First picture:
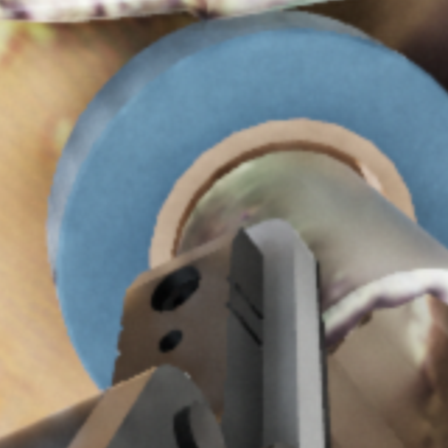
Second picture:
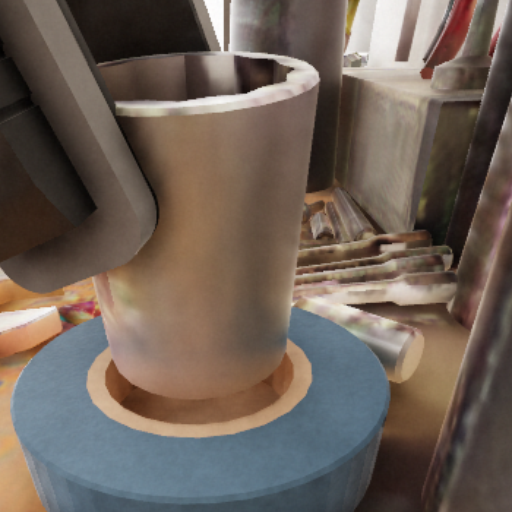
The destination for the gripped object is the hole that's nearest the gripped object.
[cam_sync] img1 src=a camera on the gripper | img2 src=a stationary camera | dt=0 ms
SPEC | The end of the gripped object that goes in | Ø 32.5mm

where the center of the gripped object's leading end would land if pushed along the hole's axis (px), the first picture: (273, 243)
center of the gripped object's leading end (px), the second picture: (198, 341)
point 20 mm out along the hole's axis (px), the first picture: (327, 308)
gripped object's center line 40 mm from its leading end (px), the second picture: (182, 77)
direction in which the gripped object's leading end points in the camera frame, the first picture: [-0.33, -0.27, 0.91]
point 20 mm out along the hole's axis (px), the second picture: (193, 259)
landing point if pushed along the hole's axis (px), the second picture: (199, 360)
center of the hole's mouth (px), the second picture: (199, 367)
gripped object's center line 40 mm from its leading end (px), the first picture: (404, 403)
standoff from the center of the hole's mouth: 4 mm
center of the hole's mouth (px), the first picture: (286, 253)
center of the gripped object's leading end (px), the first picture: (280, 253)
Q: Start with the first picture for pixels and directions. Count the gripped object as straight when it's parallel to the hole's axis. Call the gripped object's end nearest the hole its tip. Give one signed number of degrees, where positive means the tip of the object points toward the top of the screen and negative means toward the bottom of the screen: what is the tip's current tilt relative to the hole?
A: 4.8
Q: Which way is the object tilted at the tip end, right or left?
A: Left
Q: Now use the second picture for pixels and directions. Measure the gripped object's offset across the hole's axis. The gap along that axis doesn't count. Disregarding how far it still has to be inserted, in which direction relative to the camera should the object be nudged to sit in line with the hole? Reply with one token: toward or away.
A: toward
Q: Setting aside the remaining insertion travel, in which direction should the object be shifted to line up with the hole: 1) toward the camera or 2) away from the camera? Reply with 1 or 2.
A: 1
